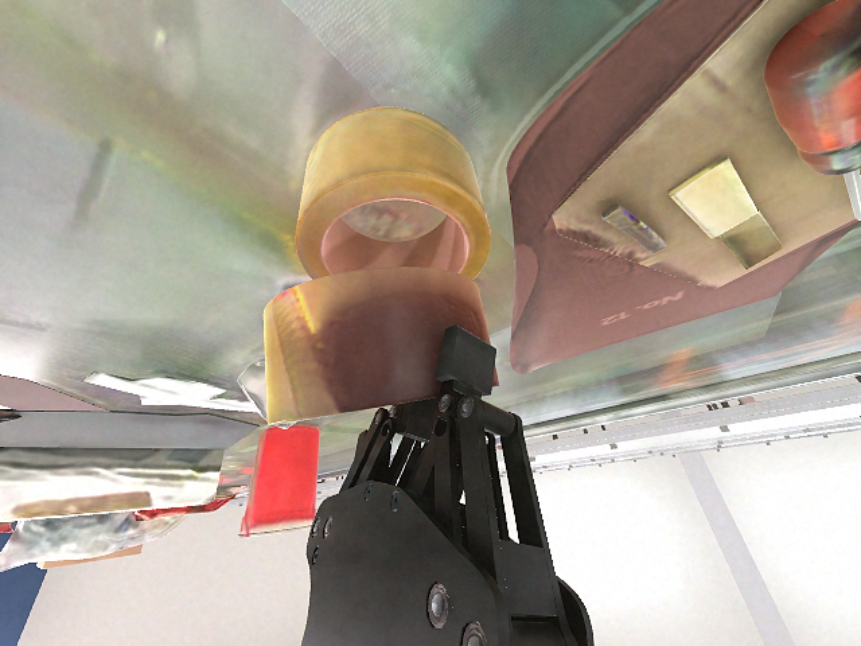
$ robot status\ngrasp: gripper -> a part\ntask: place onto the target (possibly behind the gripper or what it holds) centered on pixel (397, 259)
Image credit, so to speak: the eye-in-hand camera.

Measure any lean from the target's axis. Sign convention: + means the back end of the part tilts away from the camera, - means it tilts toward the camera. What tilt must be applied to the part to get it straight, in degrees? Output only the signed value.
-15.1

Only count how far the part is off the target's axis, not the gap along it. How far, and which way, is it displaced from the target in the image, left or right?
10.9 mm left

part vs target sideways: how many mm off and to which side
10.9 mm, left

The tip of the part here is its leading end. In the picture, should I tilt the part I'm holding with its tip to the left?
No

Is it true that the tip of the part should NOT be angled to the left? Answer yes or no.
yes

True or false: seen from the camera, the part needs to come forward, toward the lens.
False
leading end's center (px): (378, 310)
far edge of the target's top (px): (397, 309)
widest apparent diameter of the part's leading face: 216 px
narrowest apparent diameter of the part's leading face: 66 px
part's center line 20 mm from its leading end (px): (383, 350)
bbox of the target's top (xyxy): [295, 172, 490, 309]
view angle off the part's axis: 72.9°
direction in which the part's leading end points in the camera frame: [-0.16, -0.96, 0.23]
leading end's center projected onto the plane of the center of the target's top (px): (377, 253)
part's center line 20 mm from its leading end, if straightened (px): (379, 347)
